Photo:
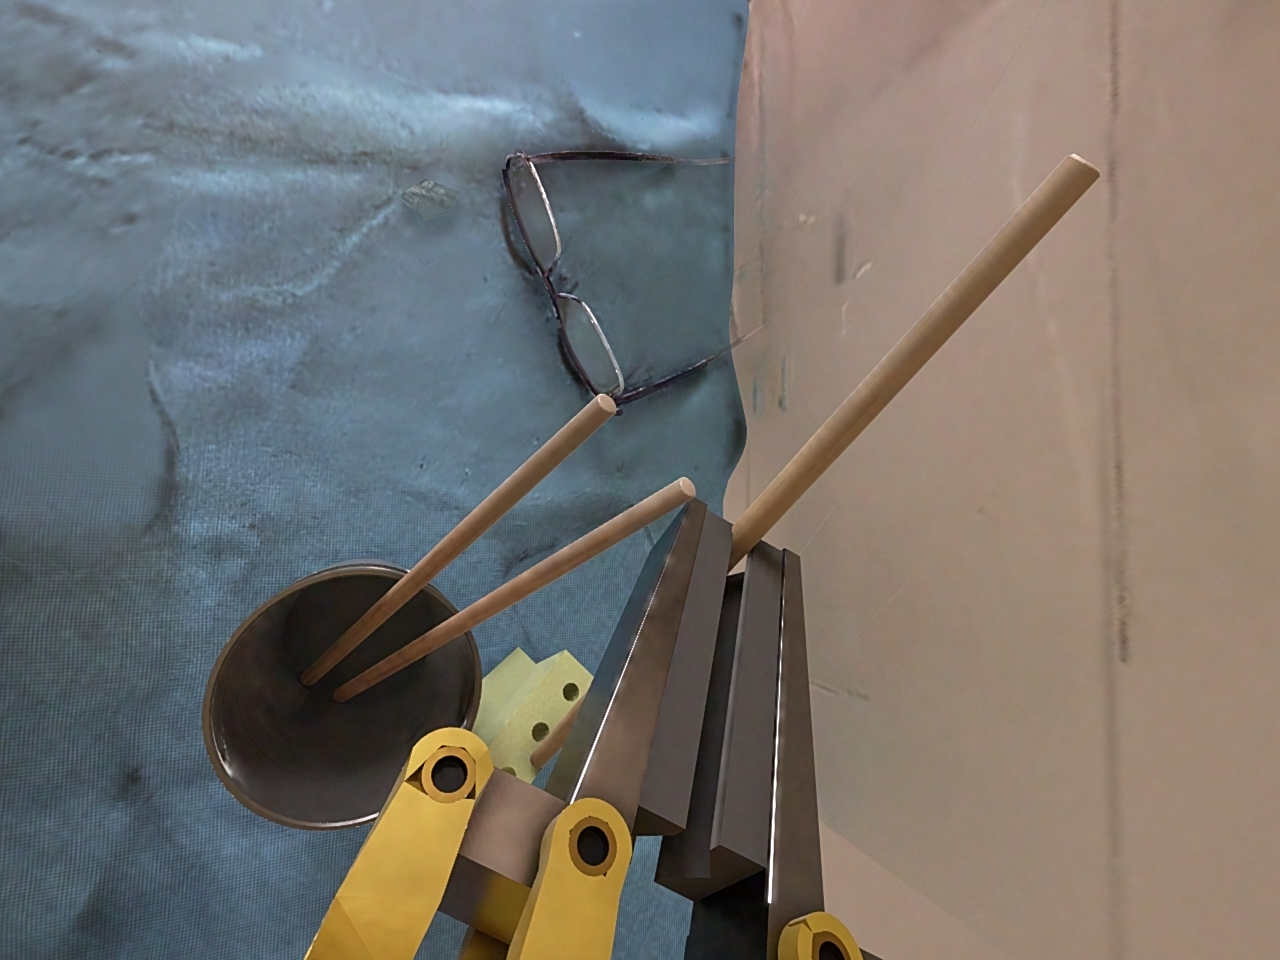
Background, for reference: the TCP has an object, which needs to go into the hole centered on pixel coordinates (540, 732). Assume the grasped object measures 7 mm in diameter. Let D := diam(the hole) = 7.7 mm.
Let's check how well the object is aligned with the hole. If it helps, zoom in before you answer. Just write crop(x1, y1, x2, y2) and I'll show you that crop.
crop(470, 710, 590, 830)
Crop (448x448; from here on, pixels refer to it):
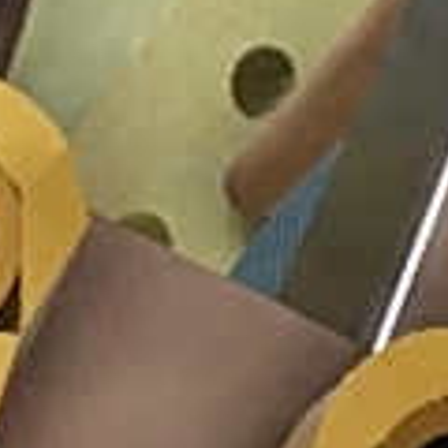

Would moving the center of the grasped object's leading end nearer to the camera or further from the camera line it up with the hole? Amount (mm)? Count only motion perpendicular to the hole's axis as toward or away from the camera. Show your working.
Leading end at (254, 185), hole at (263, 83)
Gap along the axis ≈ 1.7 mm
Pushed straight in, it lands at (248, 186)
Its miss has a component of 24.0 px nearer to the camera
Scale that way ≈ 9.12 px/mm
Offset = 24.0 / 9.12 = 2.6 mm
Answer: Further, 2.6 mm

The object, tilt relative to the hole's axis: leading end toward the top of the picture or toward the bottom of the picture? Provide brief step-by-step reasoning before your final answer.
Leading end at (254, 185)
30 mm back along its center line: (354, 76)
If it were straight, that would be at (365, 171)
The difference has a component of 96.1 px toward the top of the picture
At about 11.59 px/mm, that's 96.1 / 11.59 = 8.3 mm
Its back end leans asin(8.3 / 30) = 16° that way, so its leading end points toward the bottom of the picture
Answer: Down

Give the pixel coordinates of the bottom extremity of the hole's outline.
(267, 122)

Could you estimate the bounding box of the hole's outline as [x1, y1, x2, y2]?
[230, 45, 297, 121]

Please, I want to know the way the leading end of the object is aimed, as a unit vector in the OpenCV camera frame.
[-0.43, 0.65, 0.62]

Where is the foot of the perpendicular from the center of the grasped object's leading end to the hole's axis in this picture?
(269, 82)
